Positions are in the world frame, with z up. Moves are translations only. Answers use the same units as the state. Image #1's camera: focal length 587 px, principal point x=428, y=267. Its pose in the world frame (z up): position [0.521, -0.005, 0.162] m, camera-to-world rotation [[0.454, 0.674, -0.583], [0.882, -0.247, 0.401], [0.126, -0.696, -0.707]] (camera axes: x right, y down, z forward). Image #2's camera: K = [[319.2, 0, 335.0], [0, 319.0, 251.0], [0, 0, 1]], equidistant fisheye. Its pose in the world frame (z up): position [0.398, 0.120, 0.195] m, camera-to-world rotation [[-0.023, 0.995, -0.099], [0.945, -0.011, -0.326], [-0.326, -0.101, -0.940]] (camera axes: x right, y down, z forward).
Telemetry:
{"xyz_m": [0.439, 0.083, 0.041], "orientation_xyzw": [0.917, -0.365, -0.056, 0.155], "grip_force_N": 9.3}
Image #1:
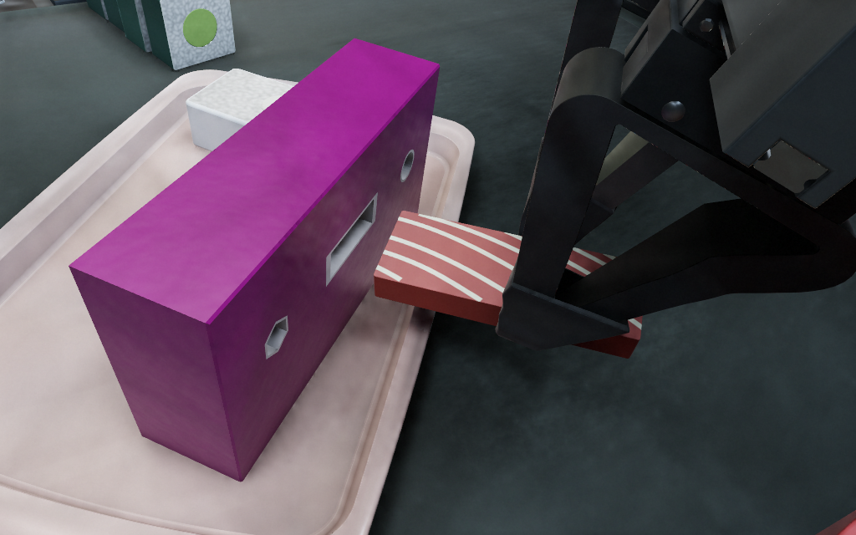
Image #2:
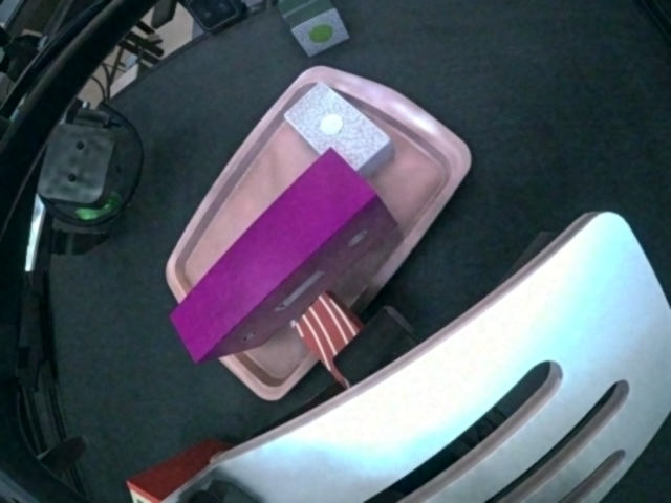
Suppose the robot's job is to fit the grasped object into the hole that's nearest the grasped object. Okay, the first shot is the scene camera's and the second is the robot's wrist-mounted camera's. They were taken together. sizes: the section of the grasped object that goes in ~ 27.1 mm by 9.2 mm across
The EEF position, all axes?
[0.439, 0.083, 0.041]
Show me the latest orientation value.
[0.917, -0.365, -0.056, 0.155]
